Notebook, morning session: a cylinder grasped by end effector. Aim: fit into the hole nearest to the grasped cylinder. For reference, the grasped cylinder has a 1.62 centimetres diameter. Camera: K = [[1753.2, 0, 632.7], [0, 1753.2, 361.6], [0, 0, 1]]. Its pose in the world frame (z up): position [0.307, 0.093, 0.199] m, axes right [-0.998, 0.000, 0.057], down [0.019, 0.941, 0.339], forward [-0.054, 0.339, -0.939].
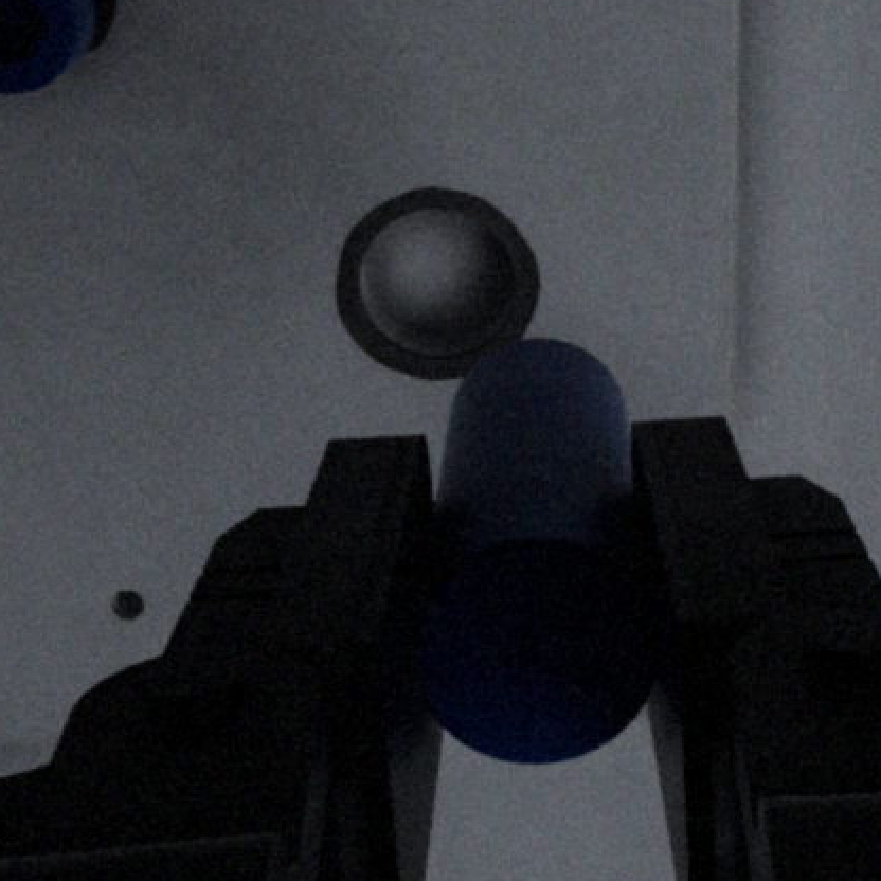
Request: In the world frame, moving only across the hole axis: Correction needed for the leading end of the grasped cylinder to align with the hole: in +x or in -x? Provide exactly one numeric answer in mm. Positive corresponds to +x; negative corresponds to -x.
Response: 10.7
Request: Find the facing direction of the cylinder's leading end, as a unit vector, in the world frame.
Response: [-0.01, 0.06, -1.00]
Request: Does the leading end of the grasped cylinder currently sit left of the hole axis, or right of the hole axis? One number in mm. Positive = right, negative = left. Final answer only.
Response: 10.9
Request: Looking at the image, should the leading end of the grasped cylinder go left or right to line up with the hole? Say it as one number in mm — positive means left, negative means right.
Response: 10.9
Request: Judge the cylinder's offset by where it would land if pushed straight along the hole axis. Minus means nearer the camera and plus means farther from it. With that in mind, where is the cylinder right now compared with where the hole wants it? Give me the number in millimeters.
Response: +1.8 mm
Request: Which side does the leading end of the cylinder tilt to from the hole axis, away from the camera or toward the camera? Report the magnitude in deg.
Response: Away, 3°
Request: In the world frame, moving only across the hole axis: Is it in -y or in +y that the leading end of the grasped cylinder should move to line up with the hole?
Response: -y
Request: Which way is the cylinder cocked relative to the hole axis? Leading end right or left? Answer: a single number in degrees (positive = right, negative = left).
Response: 1
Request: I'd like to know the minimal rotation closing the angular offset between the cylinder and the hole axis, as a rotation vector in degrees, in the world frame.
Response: [-4, -1, 0]
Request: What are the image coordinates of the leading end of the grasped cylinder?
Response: (539, 421)
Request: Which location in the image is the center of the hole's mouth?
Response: (438, 285)
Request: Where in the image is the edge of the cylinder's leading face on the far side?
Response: (532, 504)
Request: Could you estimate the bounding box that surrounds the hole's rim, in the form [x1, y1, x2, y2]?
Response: [358, 210, 517, 358]
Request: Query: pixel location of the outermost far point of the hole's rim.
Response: (433, 359)
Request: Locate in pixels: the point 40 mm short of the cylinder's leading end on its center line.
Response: (536, 600)
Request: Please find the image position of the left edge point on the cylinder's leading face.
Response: (450, 415)
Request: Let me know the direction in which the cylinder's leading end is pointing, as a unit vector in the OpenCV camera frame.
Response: [-0.05, -0.28, 0.96]
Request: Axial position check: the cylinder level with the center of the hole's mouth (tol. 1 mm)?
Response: No
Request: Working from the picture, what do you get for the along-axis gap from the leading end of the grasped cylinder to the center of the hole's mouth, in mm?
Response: 33.5 mm
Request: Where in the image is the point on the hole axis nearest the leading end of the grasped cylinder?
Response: (420, 395)
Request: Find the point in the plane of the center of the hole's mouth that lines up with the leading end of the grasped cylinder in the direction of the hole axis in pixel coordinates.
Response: (537, 308)
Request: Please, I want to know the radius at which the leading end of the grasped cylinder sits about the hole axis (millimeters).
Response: 11.1 mm
